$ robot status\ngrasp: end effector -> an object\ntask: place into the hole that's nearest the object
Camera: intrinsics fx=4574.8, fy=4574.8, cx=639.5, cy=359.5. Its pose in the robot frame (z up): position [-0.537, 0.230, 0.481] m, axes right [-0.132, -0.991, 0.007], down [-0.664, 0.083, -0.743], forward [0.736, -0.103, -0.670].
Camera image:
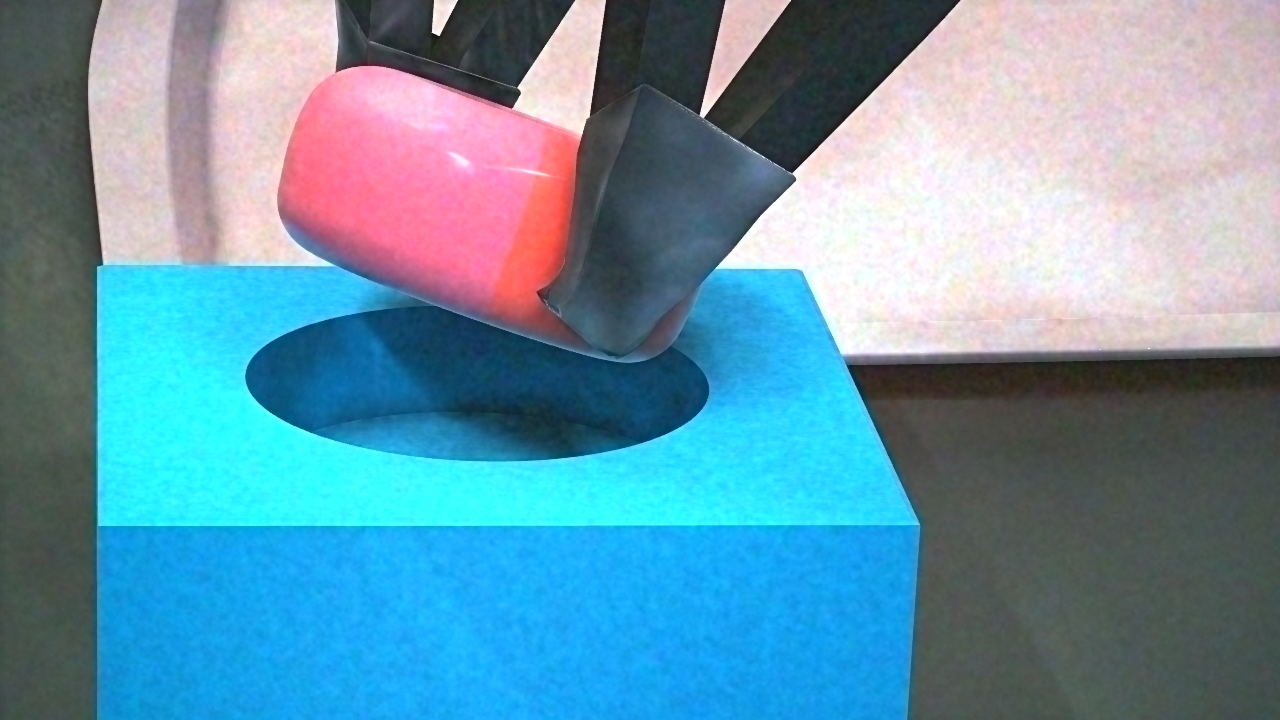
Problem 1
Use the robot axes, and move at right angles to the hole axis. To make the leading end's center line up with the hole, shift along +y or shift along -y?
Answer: -y
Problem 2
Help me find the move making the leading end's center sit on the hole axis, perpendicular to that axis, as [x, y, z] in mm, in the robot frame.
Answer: [-2.4, -2.0, 0.8]
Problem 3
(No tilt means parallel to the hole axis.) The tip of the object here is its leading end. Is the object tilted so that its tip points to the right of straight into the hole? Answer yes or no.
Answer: no
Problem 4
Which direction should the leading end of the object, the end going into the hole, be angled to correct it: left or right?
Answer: right
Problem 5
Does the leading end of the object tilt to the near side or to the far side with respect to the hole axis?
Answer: Near side
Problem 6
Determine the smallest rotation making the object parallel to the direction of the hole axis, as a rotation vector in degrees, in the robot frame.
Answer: [-18, -13, 6]
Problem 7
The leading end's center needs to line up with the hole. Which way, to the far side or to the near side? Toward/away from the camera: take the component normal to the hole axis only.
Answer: Near side
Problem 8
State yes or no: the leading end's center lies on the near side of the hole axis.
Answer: No
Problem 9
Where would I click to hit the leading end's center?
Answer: (463, 305)
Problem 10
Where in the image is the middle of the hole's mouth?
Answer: (477, 379)
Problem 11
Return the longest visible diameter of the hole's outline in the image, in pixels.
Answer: 462
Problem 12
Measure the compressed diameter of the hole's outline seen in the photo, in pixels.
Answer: 155
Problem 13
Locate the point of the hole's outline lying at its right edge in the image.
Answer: (709, 387)
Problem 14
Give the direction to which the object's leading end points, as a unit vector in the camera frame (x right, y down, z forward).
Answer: [-0.34, 0.94, 0.06]
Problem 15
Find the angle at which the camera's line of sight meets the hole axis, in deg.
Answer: 70
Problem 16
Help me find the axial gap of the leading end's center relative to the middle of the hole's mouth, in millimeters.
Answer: 9.7
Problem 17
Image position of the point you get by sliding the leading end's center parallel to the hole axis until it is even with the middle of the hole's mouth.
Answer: (461, 373)
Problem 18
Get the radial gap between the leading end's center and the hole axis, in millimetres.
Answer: 3.2
